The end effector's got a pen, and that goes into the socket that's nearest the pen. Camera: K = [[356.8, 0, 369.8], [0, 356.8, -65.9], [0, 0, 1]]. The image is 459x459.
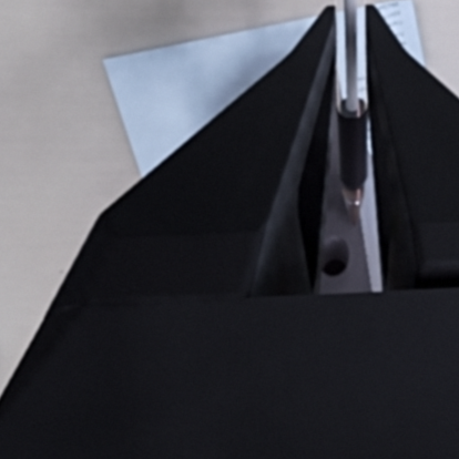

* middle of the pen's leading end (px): (354, 225)
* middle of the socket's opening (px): (333, 255)
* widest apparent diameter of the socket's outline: 41 px
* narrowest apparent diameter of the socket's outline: 32 px
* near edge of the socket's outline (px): (333, 276)
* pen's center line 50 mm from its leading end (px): (352, 114)
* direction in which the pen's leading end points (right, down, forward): [0.00, 0.96, 0.26]
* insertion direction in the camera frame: [-0.03, 0.88, 0.47]
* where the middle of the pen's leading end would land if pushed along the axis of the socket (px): (354, 227)

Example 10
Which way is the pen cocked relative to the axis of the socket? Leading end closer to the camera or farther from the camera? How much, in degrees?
closer, 13°

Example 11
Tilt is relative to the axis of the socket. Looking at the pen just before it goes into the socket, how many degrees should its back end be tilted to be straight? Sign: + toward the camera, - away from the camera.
+13°

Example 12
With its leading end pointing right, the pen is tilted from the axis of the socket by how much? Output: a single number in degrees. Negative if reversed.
1

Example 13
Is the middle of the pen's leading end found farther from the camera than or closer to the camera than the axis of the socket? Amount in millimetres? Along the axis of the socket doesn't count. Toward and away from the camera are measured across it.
farther, 7.9 mm
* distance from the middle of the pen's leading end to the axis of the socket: 11.1 mm
